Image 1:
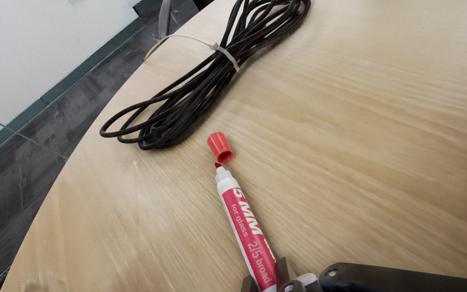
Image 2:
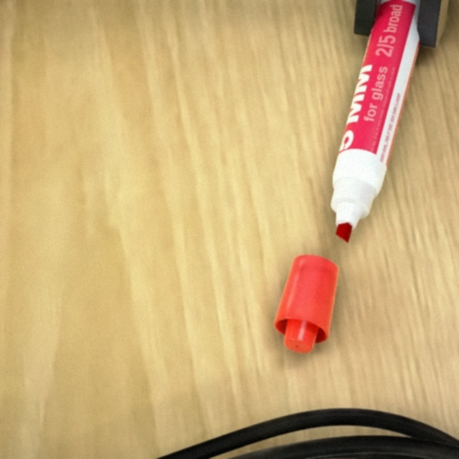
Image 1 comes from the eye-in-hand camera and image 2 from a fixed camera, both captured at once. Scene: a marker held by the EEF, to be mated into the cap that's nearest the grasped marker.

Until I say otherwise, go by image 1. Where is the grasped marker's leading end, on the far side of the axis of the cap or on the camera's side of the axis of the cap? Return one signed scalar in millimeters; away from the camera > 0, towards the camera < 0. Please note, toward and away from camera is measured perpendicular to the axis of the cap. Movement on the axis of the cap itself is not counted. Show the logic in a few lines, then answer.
Image 1: leading end at (216, 163), cap at (225, 157)
Image 2: leading end at (342, 241), cap at (316, 265)
Let g be the gap along the axis, d the offset away from image 1's camera, and s the offset to the right in image 1
s ≈ -9.0 mm
In image 1 it looks 1.2 mm out along the axis: 0.78 g + 0.63 d + 0.02 s = 1.2
In image 2 it looks 9.3 mm out along the axis: 0.91 g - 0.39 d - 0.13 s = 9.3
Solving: g = 6.5 mm, d = -5.8 mm
Answer: -5.8
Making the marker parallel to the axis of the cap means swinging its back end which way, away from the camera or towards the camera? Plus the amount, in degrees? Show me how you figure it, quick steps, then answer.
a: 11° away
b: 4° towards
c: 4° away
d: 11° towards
If it were straight, the marker would be seen about 52° from end-on
It's seen about 56° from end-on
Its back end leans 56 - 52 = 4° away from the camera, so its leading end points towards the camera
Answer: b
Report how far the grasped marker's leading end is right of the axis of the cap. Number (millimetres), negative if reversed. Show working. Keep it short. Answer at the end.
Leading end at (216, 163), cap at (225, 157)
Gap along the axis ≈ 6.4 mm
Pushed straight in, it lands at (213, 157)
Its miss has a component of 10.5 px left
Scale that way ≈ 1.17 px/mm
Offset = 10.5 / 1.17 = 9.0 mm
Answer: -9.0
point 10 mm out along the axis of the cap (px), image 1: (229, 165)
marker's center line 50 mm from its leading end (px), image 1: (240, 217)
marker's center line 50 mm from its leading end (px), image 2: (376, 117)
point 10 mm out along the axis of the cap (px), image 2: (322, 238)
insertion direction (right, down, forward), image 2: [-0.23, 0.88, -0.42]
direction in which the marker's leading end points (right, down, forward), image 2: [-0.26, 0.84, -0.48]
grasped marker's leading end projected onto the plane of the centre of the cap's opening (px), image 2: (339, 259)
